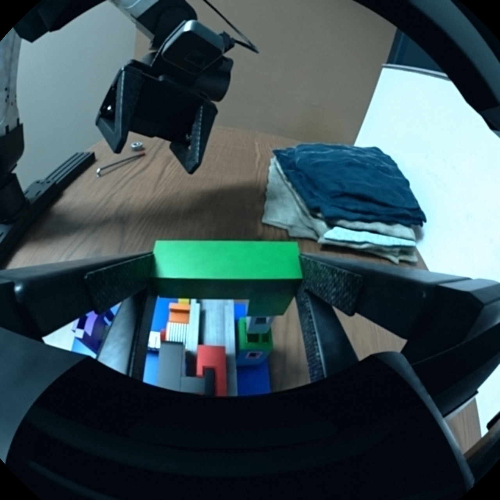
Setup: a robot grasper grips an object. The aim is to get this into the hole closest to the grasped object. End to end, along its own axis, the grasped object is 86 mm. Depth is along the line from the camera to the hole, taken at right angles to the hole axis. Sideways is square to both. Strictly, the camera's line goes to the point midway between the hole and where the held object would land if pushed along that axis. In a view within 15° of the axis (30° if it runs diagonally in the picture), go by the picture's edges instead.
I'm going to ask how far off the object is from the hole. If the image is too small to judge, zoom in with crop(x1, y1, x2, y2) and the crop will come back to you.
crop(220, 260, 320, 360)
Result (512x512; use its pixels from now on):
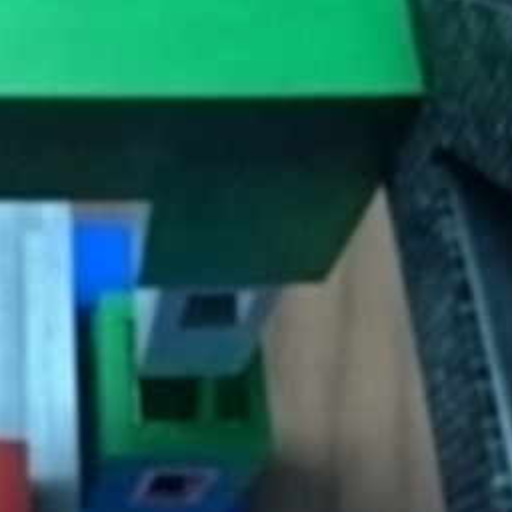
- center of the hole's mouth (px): [187, 372]
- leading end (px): [182, 340]
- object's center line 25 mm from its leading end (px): [202, 278]
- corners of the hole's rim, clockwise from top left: [128, 321], [236, 322], [247, 423], [134, 424]
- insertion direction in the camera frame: [-0.18, 0.68, 0.71]
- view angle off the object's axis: 19°
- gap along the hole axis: 5.6 mm
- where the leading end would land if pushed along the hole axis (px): [174, 355]
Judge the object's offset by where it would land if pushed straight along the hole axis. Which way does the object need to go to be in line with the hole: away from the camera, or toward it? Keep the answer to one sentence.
It needs to go toward the camera.
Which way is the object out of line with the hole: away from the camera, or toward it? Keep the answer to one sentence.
It is out of line away from the camera.
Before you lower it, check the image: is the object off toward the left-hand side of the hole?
Yes
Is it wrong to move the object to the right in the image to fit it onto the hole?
No
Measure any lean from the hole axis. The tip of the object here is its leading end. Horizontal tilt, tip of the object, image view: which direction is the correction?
Left
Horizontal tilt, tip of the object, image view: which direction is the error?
Right
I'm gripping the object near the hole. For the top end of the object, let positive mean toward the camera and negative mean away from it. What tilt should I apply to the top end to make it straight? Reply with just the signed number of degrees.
-8
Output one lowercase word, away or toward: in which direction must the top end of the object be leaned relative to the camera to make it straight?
away
